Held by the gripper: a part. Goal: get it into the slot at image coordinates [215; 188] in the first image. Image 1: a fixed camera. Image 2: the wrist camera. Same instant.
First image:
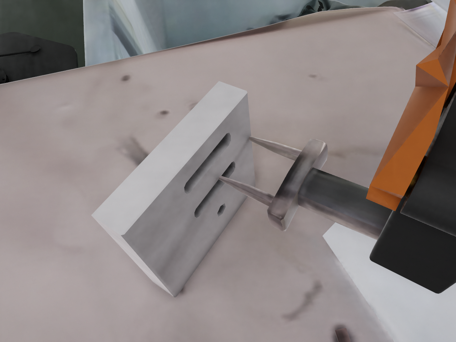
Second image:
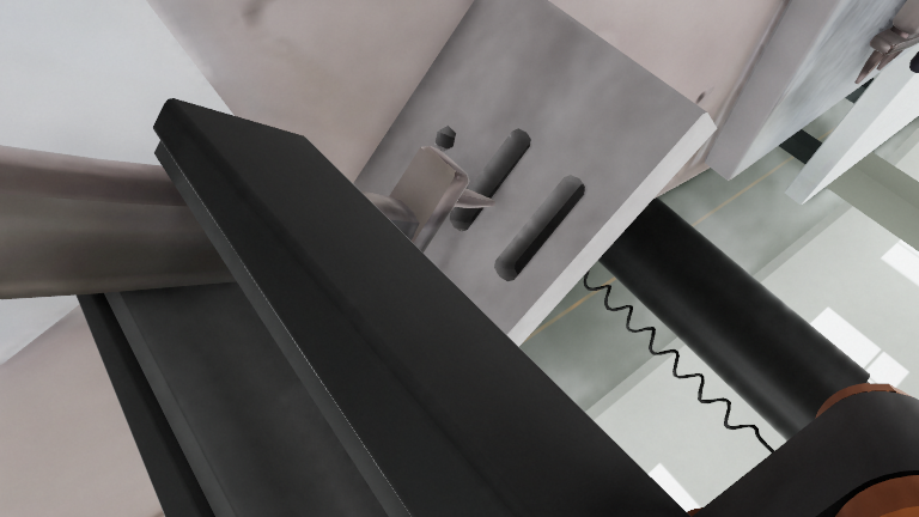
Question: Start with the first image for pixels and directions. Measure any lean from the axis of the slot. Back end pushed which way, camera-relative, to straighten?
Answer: Away from the camera.
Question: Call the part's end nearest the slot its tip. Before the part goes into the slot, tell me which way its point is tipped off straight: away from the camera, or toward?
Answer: Away
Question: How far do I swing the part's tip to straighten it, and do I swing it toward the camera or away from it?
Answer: 5°, toward the camera
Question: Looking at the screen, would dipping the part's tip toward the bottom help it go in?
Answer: No
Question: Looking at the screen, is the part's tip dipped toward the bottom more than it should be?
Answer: Yes
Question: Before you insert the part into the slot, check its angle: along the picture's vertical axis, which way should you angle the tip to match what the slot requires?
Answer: Up
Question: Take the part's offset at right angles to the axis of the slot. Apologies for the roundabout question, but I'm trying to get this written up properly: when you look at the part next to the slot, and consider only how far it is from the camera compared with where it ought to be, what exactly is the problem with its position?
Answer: It's too far from the camera
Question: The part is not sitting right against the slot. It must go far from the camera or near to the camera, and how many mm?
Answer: Near to the camera, by 3 mm.
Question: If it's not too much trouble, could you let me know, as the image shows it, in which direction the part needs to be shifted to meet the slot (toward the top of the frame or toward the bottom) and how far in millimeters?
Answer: Toward the bottom of the frame, 16 mm
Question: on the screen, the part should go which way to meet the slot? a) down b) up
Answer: a
